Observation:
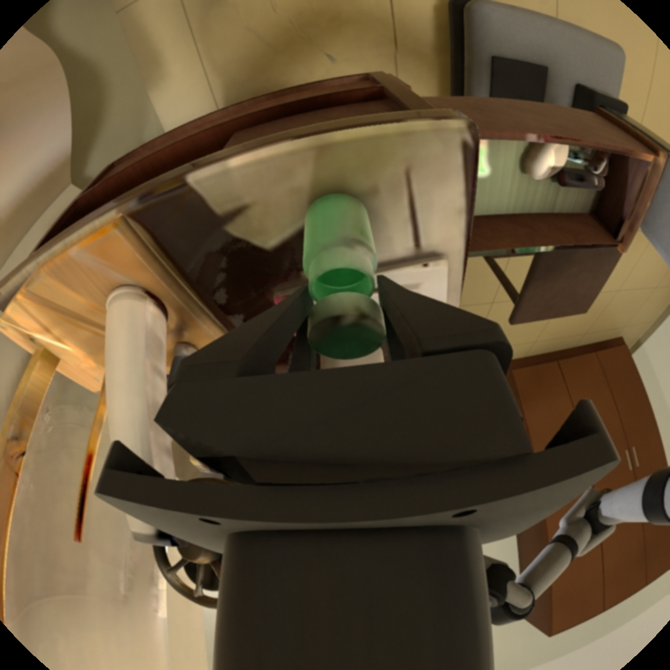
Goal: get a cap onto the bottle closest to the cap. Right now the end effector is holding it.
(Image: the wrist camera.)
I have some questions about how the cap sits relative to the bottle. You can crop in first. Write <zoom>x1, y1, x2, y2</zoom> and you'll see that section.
<zoom>260, 230, 410, 380</zoom>
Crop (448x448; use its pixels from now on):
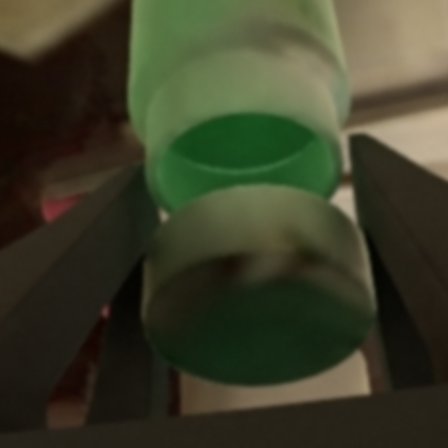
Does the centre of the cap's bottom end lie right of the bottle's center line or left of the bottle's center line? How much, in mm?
right, 0.5 mm
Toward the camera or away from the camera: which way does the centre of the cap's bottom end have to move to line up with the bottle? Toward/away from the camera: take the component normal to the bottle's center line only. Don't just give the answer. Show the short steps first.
Leading end at (256, 260), bottle at (245, 178)
Gap along the axis ≈ 3.4 mm
Pushed straight on, it lands at (254, 240)
Its miss has a component of 62.2 px away from the camera
Scale that way ≈ 4.98 px/mm
Offset = 62.2 / 4.98 = 12.5 mm
=> toward
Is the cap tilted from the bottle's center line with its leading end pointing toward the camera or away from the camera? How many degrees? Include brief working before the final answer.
If it were straight, the cap would be seen about 53° from end-on
It's seen about 50° from end-on
Its rear end leans 53 - 50 = 3° toward the camera, so its leading end points away from the camera
=> away, 3°
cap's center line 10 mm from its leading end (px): (259, 321)
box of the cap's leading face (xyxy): [145, 182, 364, 325]
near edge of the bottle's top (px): (239, 105)
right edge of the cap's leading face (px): (366, 253)
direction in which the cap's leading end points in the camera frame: [-0.02, -0.80, 0.60]
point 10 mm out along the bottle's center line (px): (250, 241)
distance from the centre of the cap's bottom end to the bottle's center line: 12.5 mm
